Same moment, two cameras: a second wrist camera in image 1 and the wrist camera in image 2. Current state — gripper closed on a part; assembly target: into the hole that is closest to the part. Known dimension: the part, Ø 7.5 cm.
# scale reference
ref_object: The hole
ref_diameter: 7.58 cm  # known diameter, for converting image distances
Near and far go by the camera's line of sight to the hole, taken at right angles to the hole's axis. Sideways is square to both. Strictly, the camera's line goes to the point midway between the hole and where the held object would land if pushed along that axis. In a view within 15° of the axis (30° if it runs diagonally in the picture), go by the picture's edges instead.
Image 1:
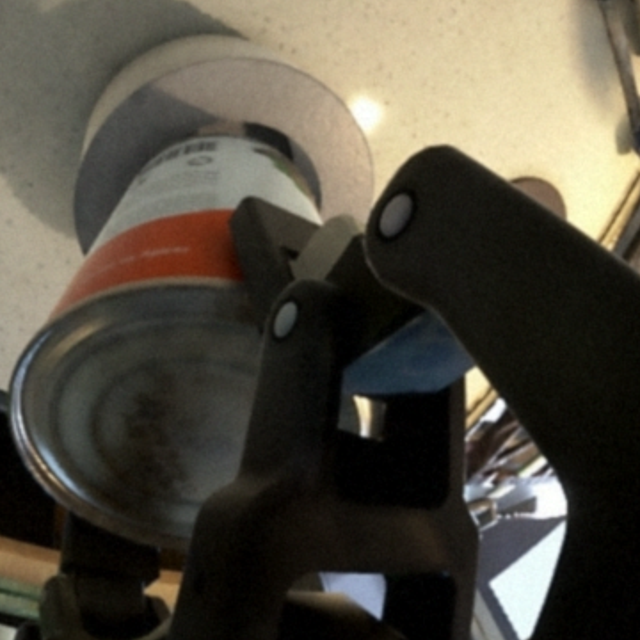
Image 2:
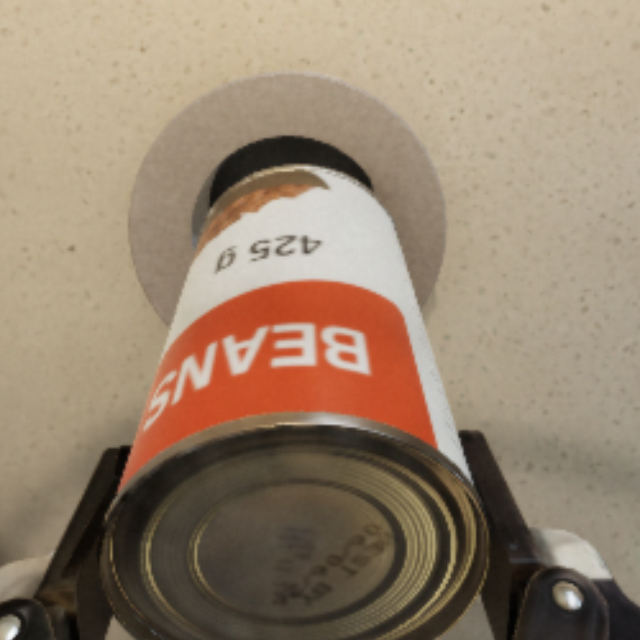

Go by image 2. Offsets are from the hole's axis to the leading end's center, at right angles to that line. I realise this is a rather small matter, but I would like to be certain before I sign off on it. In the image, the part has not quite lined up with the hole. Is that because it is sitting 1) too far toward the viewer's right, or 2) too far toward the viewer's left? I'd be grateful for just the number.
1

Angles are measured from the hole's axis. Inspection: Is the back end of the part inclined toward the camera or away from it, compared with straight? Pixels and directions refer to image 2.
The back end is inclined 13° away from the camera.

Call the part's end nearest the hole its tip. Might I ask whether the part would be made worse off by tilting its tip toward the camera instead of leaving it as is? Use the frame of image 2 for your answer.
Yes

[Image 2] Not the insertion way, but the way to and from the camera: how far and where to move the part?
5.5 mm closer to the camera

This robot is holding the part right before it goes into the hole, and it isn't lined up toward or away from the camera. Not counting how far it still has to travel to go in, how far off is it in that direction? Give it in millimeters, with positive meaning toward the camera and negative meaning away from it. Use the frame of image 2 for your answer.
-5.5 mm

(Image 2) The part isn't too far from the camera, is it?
Yes, it is.

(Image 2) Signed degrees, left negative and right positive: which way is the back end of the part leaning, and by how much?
+2°

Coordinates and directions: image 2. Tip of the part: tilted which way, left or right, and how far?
2° to the left

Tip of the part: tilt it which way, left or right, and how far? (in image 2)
2° to the right
